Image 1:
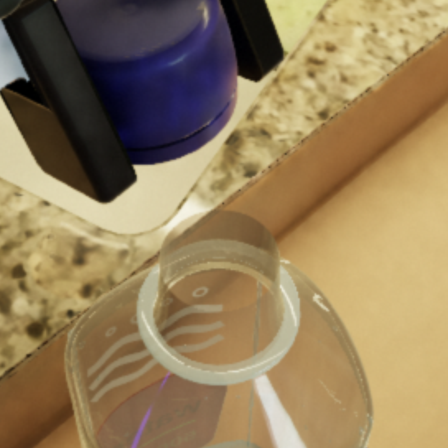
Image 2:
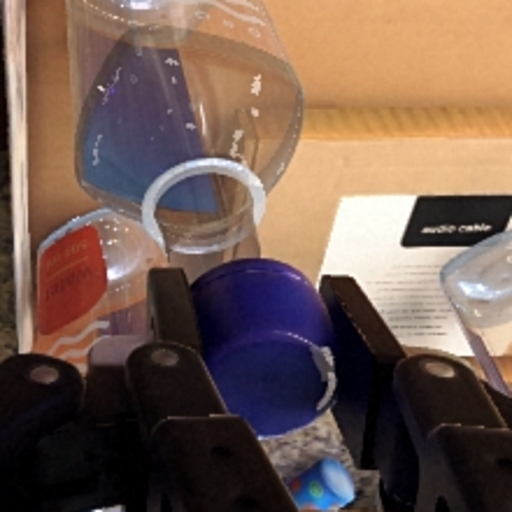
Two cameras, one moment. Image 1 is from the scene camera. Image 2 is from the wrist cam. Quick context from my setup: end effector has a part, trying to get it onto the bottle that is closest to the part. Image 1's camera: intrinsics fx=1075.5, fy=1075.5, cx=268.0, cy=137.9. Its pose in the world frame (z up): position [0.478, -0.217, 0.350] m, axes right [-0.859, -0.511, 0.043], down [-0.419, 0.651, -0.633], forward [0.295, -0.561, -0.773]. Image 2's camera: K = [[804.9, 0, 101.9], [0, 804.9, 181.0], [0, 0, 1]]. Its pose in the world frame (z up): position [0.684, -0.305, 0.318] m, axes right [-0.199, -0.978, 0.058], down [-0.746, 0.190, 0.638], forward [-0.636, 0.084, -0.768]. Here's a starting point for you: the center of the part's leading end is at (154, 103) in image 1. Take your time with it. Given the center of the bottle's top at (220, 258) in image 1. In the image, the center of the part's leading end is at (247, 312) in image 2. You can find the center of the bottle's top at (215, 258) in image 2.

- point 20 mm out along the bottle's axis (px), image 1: (220, 196)
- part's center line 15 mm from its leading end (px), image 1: (137, 39)
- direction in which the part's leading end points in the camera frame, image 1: [0.10, 0.67, 0.73]
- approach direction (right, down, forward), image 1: [-0.04, 0.63, 0.77]
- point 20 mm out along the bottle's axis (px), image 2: (229, 320)
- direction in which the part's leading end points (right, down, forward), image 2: [0.00, -0.52, 0.85]
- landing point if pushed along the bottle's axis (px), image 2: (221, 209)
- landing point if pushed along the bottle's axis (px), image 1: (160, 210)

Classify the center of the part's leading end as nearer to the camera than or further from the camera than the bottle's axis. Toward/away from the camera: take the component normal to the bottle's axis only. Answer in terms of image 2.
nearer

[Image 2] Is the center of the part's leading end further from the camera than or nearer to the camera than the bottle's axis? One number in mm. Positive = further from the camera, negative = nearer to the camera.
-16

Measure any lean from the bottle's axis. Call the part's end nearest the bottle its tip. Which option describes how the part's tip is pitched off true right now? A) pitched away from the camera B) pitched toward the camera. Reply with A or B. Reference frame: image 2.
A

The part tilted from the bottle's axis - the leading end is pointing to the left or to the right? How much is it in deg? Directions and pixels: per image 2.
right, 1°

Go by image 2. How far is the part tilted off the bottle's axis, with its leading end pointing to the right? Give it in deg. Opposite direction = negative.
1

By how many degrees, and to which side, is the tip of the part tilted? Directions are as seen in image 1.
8° to the right

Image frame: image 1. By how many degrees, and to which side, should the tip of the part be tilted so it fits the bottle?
8° to the left
